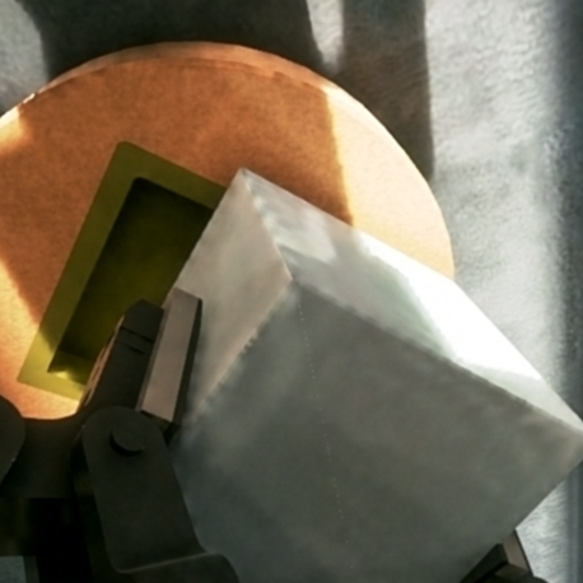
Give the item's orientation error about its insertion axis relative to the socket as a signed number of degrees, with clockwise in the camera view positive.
2.0°

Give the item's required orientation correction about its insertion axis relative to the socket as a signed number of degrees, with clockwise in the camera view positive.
-2.0°

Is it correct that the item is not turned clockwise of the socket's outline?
No

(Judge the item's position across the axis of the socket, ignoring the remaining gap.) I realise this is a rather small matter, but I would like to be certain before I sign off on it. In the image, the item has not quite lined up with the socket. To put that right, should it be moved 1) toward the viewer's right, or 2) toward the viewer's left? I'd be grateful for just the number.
2

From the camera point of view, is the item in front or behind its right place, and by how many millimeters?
In front, 8 mm

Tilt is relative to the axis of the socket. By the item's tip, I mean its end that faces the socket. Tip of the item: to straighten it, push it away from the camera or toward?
Toward

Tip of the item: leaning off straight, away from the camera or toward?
Away

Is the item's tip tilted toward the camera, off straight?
No.
